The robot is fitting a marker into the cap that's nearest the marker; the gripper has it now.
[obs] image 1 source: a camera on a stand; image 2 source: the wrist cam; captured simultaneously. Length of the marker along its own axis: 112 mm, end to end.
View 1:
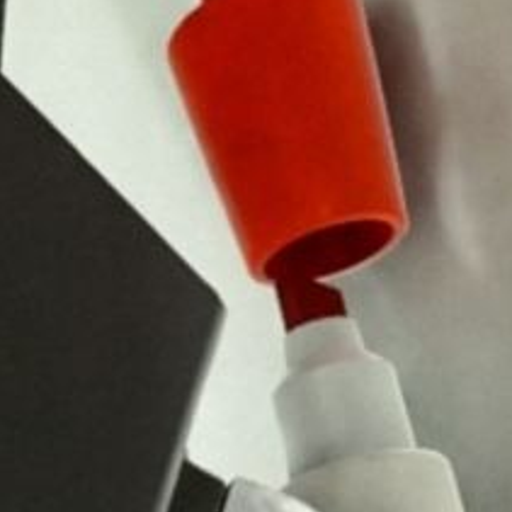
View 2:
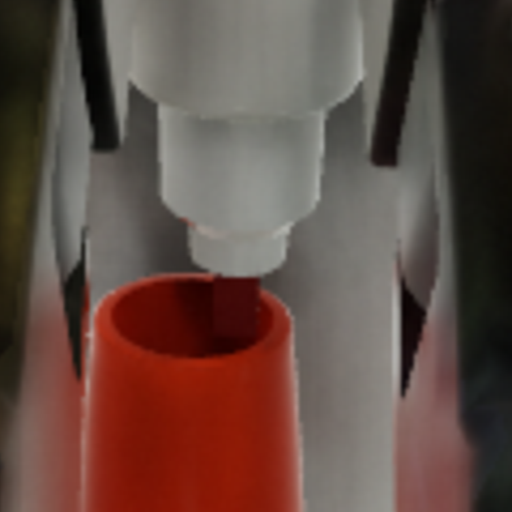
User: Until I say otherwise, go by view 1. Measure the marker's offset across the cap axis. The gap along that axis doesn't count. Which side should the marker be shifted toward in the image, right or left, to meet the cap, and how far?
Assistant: Right, 3.4 mm

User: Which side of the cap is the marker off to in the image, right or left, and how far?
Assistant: Left, 3.4 mm

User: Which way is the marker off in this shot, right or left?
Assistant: It's off to the left.

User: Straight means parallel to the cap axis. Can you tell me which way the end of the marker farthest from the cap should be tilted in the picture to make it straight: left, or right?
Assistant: Right

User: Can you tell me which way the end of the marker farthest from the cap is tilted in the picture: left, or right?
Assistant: Left

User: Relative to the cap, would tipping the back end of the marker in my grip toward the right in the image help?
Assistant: Yes

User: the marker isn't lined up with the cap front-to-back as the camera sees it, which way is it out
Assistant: back, away from the camera

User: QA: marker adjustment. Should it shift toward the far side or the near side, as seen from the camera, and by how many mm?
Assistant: Near side, 1.7 mm

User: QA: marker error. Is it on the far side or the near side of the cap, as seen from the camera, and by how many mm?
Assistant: Far side, 1.7 mm
